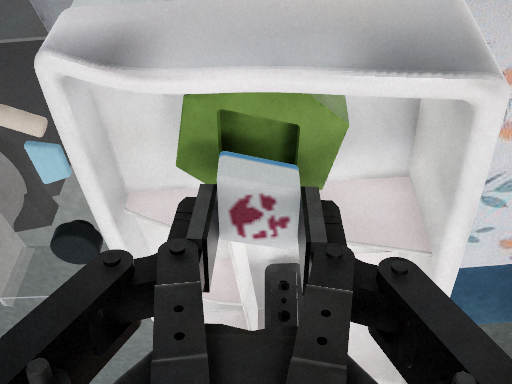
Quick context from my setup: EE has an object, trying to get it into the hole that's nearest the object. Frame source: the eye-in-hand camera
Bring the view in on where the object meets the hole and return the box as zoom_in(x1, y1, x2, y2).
zoom_in(200, 80, 400, 280)
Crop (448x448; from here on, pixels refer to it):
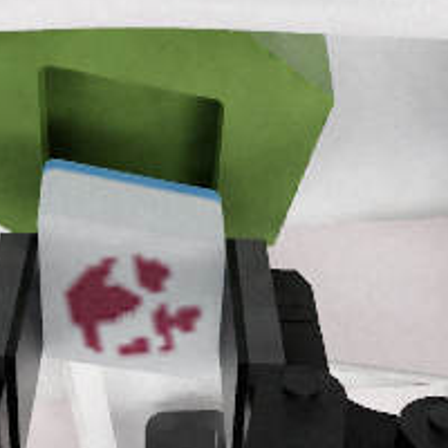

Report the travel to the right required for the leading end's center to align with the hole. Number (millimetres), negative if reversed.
-0.8

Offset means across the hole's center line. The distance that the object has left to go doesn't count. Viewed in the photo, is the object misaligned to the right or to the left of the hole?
Right

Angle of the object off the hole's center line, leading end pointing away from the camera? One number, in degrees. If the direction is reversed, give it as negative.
9

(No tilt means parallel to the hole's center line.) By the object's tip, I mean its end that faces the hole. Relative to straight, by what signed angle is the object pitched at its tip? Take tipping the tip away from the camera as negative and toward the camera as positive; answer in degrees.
-9°

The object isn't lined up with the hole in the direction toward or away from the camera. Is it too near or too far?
Too far

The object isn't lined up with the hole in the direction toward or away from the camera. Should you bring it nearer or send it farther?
Nearer

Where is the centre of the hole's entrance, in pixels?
(131, 151)

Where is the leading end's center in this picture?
(132, 238)

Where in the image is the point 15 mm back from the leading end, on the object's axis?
(132, 292)

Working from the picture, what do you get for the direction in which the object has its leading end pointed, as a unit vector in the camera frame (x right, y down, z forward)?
[0.00, -0.62, 0.79]

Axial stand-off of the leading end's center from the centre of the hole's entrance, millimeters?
12.0 mm

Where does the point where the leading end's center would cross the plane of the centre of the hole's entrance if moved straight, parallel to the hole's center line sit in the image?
(133, 191)

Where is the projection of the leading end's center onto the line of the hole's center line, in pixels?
(129, 198)

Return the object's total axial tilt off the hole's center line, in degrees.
9°
